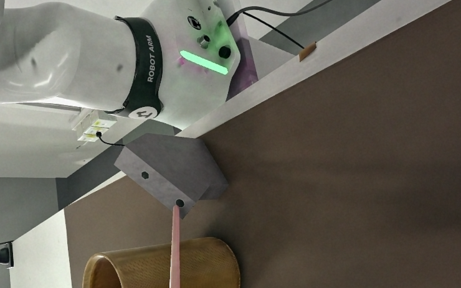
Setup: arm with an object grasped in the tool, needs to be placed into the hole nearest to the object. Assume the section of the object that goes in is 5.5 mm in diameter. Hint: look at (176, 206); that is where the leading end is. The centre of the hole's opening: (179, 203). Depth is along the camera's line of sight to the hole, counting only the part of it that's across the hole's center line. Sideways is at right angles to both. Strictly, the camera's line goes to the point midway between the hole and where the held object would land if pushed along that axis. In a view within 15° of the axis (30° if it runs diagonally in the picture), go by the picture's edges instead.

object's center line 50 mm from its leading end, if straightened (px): (151, 234)

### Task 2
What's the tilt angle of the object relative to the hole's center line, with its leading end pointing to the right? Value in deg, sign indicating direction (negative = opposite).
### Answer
-19

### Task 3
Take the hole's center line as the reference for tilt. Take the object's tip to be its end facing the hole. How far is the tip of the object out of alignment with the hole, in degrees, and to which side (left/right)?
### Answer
19 degrees, left
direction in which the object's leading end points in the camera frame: [-0.06, -0.46, 0.89]
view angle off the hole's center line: 35°

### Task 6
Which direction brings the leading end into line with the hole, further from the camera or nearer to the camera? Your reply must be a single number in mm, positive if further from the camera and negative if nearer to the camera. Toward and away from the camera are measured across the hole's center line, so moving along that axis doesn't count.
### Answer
-3.4

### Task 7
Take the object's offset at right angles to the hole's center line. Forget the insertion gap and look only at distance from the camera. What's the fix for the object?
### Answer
Move it toward the camera.
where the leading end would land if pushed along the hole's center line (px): (177, 205)
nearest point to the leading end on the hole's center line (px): (178, 204)
